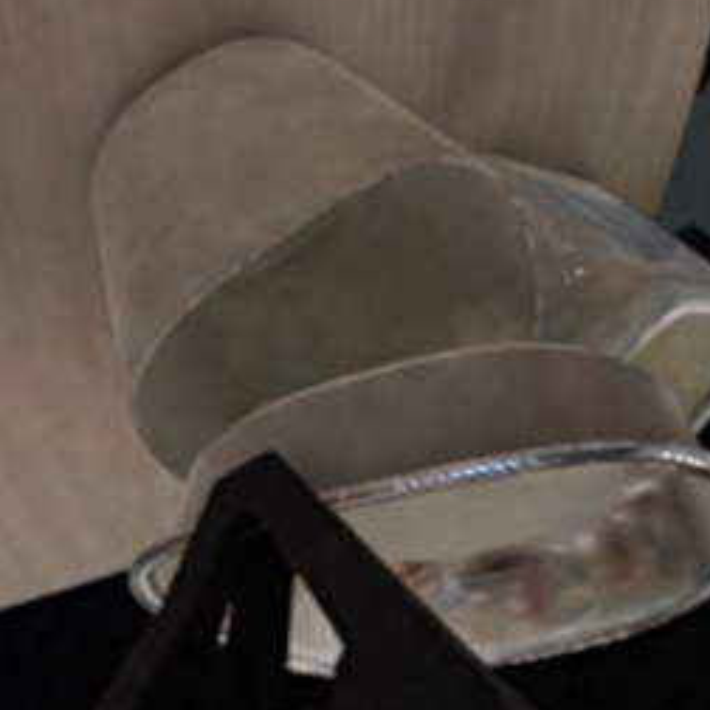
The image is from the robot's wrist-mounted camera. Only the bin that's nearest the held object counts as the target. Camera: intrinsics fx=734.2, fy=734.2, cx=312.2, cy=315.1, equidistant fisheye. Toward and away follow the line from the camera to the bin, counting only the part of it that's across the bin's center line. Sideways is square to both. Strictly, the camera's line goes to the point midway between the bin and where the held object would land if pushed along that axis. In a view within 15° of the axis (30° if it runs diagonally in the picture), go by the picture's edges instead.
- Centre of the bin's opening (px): (365, 370)
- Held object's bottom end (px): (451, 487)
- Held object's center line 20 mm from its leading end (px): (458, 554)
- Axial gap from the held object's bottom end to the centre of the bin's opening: 5.8 cm
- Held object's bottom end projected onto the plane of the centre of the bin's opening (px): (356, 349)
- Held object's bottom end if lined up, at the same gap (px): (456, 504)
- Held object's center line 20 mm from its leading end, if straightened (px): (489, 543)
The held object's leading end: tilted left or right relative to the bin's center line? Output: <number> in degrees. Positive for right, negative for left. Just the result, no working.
25
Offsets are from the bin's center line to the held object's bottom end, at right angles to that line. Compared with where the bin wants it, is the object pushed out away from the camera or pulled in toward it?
Pulled in
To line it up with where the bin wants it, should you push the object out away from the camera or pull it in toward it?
Push out
